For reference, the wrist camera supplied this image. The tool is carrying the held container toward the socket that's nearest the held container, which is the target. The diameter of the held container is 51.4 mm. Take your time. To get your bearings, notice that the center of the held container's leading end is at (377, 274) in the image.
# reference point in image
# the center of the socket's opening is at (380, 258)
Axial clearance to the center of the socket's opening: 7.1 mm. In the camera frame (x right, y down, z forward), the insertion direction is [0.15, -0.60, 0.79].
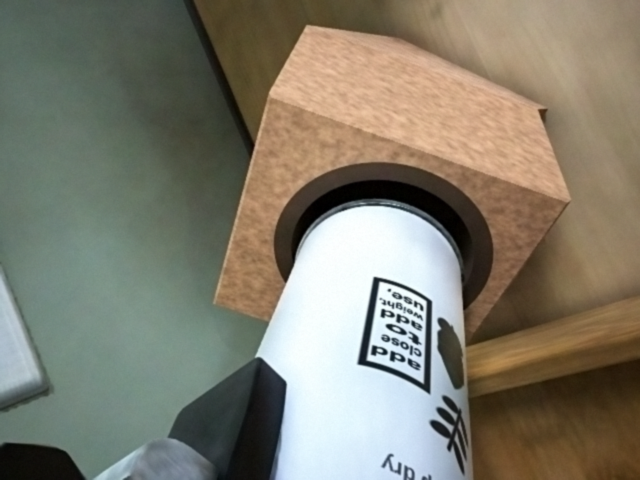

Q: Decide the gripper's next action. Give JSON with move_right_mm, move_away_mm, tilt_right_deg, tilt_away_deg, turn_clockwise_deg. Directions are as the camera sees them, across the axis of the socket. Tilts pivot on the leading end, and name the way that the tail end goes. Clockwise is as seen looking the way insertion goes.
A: {"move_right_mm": 0.2, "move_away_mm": -0.9, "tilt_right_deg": 2, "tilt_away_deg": 8, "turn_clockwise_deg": 0}
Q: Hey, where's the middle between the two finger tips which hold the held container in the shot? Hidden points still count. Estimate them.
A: (329, 473)
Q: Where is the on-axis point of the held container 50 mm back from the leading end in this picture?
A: (357, 390)
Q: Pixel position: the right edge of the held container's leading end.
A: (463, 285)
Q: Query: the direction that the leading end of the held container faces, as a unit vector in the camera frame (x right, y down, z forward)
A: [0.18, -0.48, 0.86]
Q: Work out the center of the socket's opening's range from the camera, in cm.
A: 18.0 cm
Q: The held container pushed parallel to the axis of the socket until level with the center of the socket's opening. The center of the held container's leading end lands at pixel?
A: (379, 260)
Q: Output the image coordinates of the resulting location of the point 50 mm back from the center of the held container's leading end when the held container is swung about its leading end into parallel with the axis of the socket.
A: (363, 411)
